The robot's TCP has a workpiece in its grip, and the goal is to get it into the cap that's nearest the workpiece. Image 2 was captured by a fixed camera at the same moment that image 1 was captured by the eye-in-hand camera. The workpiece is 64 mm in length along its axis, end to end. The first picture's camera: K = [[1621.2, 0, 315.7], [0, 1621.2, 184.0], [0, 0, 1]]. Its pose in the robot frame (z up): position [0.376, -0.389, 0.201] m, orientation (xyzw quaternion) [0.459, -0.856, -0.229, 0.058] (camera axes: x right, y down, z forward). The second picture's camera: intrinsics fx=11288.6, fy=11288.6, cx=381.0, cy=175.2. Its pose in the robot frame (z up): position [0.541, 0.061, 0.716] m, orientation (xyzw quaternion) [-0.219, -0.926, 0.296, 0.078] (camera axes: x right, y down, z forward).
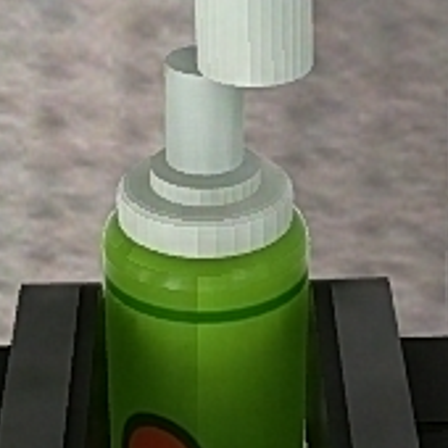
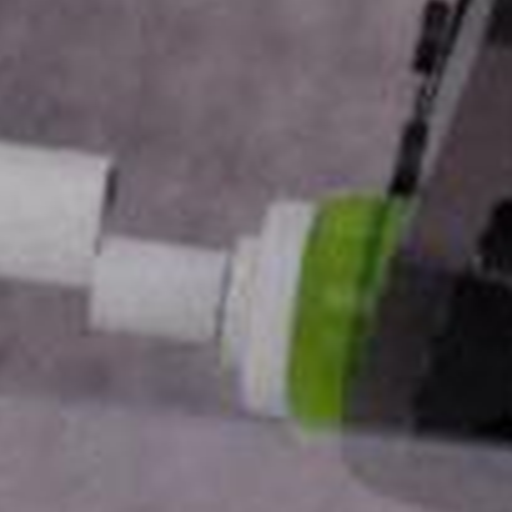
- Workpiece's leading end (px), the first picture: [204, 59]
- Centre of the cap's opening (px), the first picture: [254, 63]
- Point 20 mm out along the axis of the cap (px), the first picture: [260, 280]
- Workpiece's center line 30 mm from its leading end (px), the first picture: [207, 371]
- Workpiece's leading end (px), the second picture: [98, 280]
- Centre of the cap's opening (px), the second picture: [104, 222]
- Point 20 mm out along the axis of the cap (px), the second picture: [392, 257]
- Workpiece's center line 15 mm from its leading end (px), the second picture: [313, 312]
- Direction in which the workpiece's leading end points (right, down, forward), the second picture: [-0.99, -0.15, 0.08]
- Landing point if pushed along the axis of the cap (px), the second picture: [95, 279]
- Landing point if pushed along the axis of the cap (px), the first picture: [204, 57]

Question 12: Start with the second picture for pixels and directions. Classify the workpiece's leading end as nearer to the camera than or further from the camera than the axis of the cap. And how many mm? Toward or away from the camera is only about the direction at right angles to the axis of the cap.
Nearer, 1.7 mm

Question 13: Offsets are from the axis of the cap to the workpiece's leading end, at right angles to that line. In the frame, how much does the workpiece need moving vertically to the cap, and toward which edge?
4.0 mm, toward the top edge

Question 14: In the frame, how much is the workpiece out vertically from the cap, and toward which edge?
4.0 mm, toward the bottom edge
